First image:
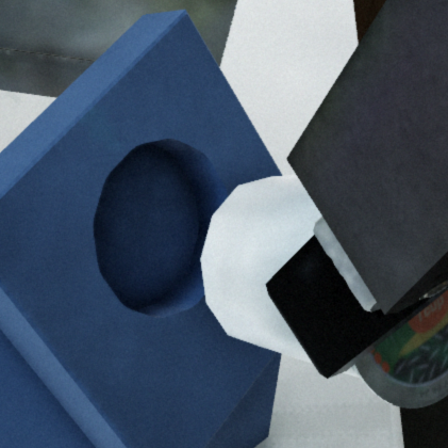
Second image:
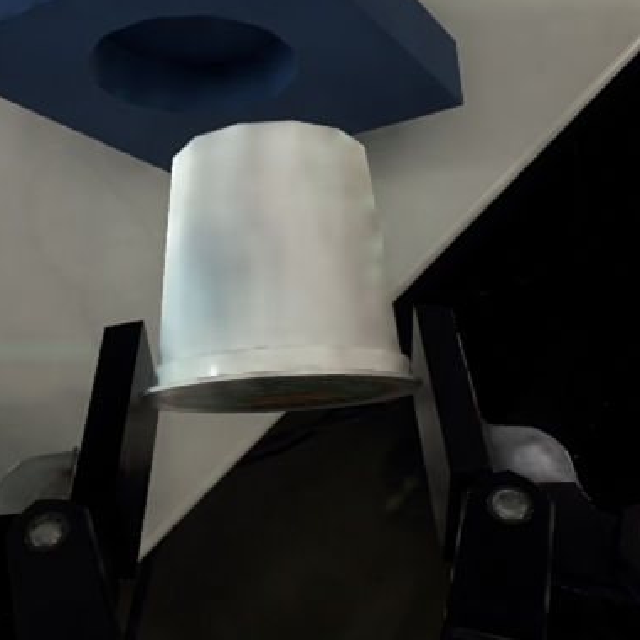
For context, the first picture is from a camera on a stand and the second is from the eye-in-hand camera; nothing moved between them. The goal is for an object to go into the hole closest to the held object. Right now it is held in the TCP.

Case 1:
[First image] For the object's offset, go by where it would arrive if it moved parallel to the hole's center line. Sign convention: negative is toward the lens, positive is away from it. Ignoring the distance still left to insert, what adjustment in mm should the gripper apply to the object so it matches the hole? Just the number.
-15.7

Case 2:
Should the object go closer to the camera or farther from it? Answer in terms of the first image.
Closer

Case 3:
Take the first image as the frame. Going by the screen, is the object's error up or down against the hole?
The error is down on the screen.

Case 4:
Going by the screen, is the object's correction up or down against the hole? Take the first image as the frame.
The correction is up on the screen.

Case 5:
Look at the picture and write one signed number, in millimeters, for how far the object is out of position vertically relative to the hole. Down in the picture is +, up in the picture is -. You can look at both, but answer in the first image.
+5.2 mm
